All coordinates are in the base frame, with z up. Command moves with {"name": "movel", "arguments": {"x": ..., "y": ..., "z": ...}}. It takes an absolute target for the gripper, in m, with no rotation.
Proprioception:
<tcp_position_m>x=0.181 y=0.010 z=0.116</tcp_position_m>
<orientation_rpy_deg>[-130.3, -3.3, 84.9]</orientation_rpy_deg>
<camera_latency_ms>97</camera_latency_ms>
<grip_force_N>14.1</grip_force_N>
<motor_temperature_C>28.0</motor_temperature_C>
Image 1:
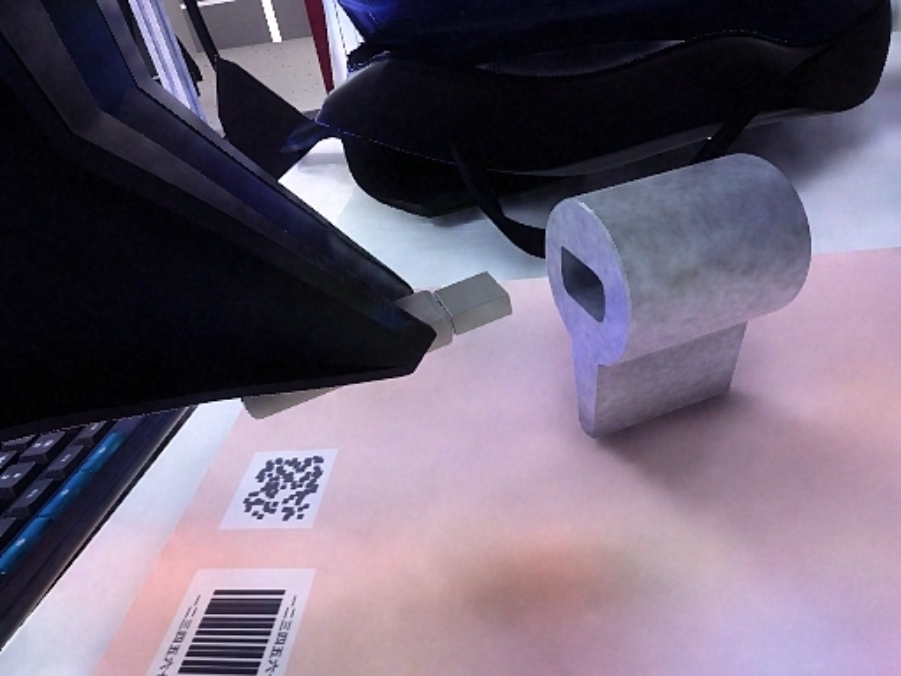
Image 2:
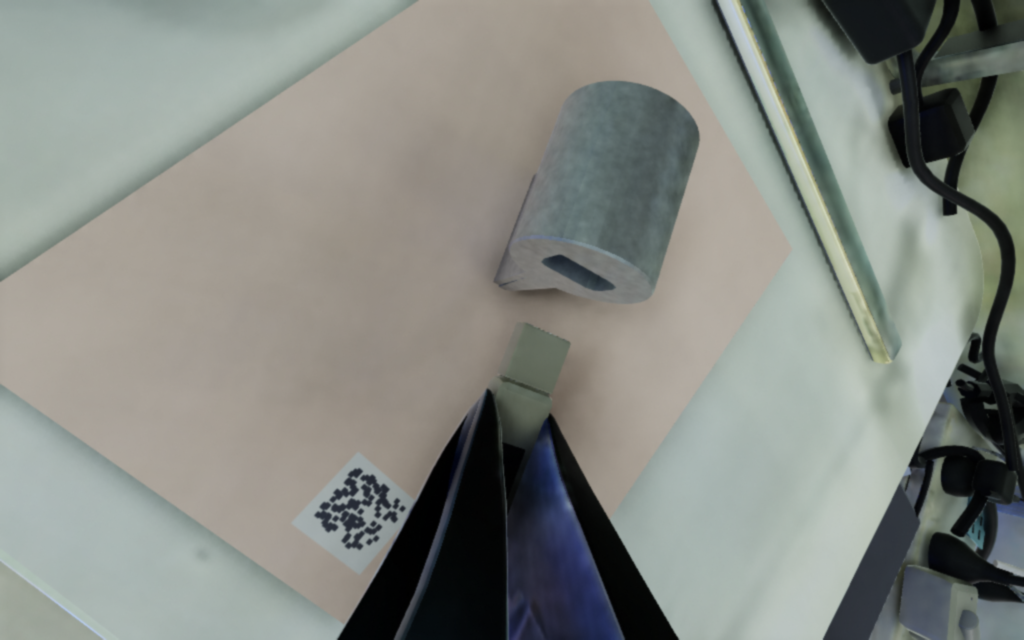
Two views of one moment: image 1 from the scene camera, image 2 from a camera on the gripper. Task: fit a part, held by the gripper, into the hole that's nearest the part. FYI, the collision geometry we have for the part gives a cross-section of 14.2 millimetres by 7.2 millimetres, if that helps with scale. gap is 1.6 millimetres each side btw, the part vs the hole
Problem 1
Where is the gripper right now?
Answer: x=0.181 y=0.010 z=0.116
